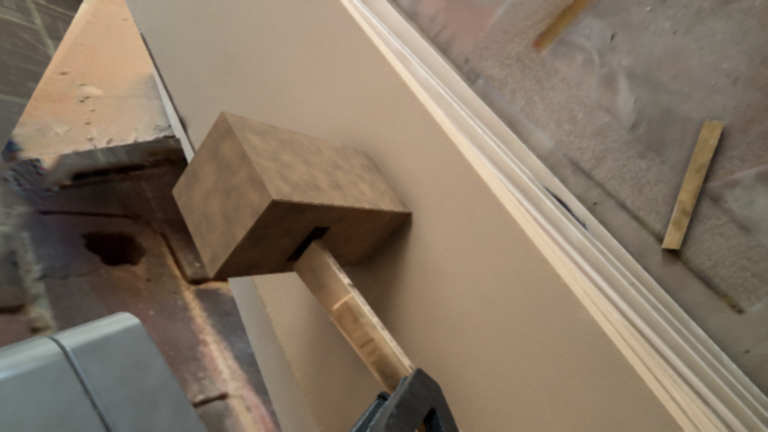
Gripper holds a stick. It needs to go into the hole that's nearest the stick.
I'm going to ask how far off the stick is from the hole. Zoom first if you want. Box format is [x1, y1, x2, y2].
[180, 180, 400, 400]
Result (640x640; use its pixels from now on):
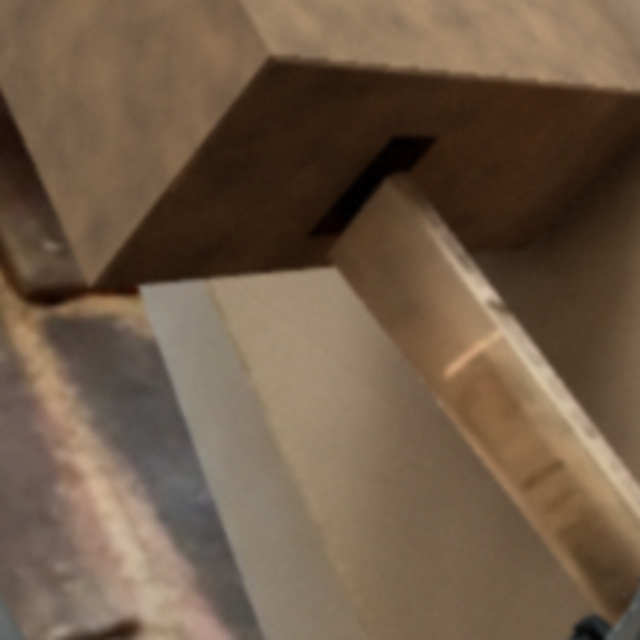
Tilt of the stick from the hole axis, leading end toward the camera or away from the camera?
Toward
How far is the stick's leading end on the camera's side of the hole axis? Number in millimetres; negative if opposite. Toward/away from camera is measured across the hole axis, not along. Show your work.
Leading end at (361, 206), hole at (373, 186)
Gap along the axis ≈ 2.0 mm
Pushed straight in, it lands at (355, 195)
Its miss has a component of 1.5 px toward the camera
Scale that way ≈ 3.22 px/mm
Offset = 1.5 / 3.22 = 0.5 mm
Answer: 0.5
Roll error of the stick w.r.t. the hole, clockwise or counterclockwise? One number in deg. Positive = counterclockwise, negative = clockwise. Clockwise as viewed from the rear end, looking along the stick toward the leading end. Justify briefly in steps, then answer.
Across its leading end, its midline runs from (328, 241) to (395, 171)
Matched to the hole, that would run from (327, 241) to (397, 170)
So it's rolled about 2° counterclockwise
Answer: 2
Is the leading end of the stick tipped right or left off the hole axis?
Left
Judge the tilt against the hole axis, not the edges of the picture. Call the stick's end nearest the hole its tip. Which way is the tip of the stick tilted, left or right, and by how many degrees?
Left, 7 degrees
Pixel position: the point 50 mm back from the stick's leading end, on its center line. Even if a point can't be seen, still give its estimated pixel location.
(594, 508)
